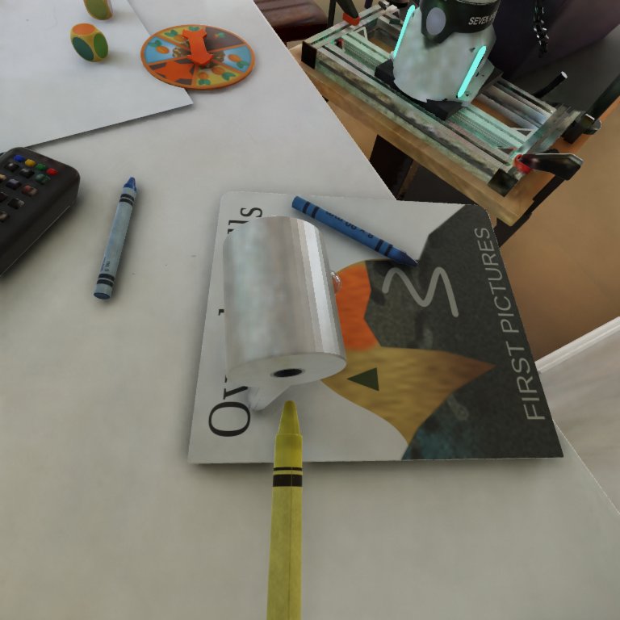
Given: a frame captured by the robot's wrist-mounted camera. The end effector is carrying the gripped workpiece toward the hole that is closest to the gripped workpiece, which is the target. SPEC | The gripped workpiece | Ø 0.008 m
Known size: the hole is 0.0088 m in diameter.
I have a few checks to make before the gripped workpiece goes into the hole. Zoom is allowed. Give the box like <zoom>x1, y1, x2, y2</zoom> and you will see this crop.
<zoom>170, 350, 360, 540</zoom>
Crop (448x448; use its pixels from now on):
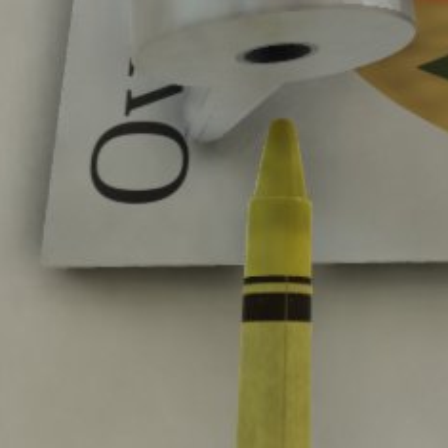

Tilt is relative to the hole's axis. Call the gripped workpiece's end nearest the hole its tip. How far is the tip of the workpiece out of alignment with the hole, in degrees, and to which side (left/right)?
8 degrees, right

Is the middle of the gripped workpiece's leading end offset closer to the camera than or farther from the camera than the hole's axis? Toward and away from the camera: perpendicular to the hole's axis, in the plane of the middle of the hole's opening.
farther

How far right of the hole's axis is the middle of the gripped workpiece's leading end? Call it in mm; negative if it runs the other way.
-0.2

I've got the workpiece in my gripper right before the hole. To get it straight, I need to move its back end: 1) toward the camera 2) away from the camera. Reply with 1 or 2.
2
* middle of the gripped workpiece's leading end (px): (282,118)
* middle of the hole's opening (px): (277,53)
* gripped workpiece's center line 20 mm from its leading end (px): (277,289)
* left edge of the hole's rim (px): (243,57)
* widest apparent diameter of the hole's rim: 69 px
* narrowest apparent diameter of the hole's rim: 17 px
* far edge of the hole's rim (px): (278,61)
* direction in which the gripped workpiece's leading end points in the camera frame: [0.00, -0.86, 0.51]
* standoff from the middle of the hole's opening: 7.5 mm
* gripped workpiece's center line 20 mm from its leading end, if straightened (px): (300,288)
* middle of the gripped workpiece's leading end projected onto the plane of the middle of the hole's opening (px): (276,61)
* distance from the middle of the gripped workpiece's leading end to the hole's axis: 4.3 mm
